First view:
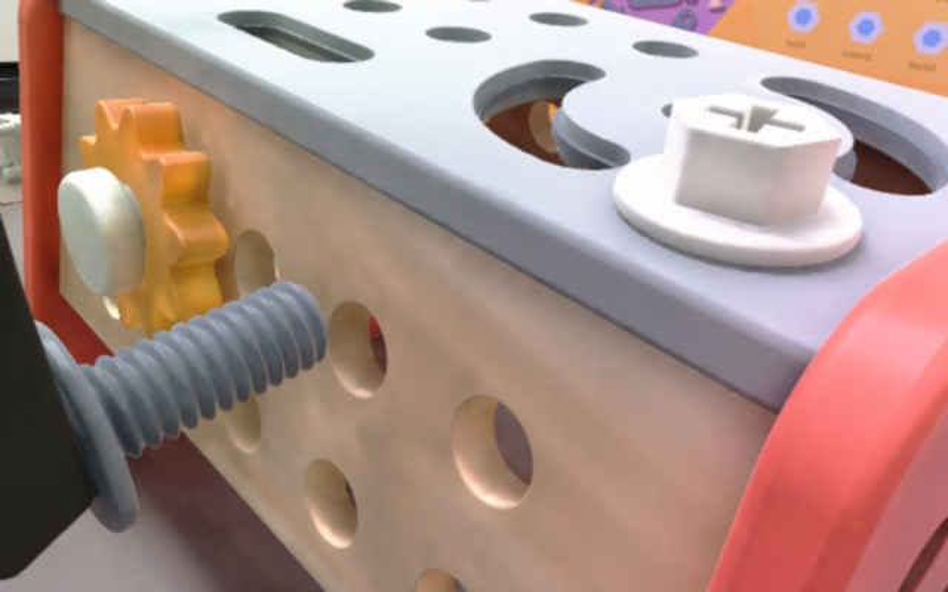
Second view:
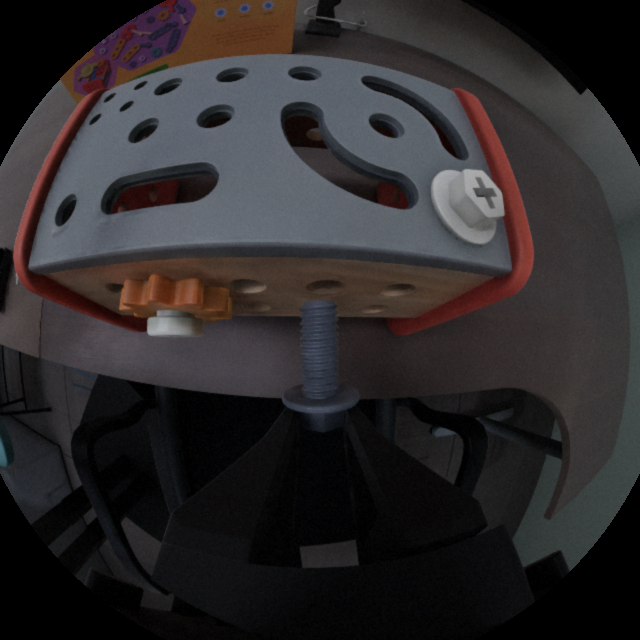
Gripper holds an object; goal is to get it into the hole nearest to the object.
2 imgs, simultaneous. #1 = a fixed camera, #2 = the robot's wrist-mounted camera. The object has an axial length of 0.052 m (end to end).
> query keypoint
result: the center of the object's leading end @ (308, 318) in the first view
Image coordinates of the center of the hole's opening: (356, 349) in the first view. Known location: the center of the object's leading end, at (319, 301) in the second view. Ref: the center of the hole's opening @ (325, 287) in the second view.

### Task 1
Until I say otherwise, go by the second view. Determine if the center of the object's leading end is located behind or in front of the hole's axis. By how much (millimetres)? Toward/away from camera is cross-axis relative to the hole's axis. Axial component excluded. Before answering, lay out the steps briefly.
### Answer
The second view: leading end at (319, 301), hole at (325, 287)
The first view: leading end at (308, 318), hole at (356, 349)
Let g be the gap along the axis, d the offset away from the second view's camera, and s the offset to the right in the second view
s ≈ -2.6 mm
In the second view it looks 5.6 mm out along the axis: 0.94 g + 0.35 d = 5.6
In the first view it looks -6.9 mm across the axis (down is positive): 0.9 d + 0.44 s = -6.9
Solving: g = 8.3 mm, d = -6.4 mm
So: In front, 6.4 mm

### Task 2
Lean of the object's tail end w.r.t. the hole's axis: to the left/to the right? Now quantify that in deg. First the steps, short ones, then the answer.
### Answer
Leading end at (319, 301)
50 mm back along its center line: (322, 417)
If it were straight, that would be at (322, 426)
The difference has a component of 0.9 px to the left
At about 2.44 px/mm, that's 0.9 / 2.44 = 0.4 mm
Its tail end leans asin(0.4 / 50) = 0° that way
So: 0 deg

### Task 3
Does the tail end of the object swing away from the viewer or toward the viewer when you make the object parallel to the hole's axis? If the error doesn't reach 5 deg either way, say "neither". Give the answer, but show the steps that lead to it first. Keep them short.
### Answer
If it were straight, the object would be seen about 73° from end-on
It's seen about 87° from end-on
Its tail end leans 87 - 73 = 14° away from the viewer, so its leading end points toward the viewer
So: Toward
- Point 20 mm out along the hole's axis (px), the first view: (255, 371)
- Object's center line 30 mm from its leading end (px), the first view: (141, 396)
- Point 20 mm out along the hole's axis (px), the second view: (327, 332)
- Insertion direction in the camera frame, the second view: [-0.02, -0.97, 0.22]
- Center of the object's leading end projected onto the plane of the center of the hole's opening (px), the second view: (319, 282)
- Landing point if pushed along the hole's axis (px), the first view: (349, 311)

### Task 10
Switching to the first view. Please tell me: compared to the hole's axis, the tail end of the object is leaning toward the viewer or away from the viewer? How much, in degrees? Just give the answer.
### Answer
Away, 7 deg

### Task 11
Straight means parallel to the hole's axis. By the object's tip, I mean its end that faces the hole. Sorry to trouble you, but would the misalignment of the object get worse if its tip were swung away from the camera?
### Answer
No
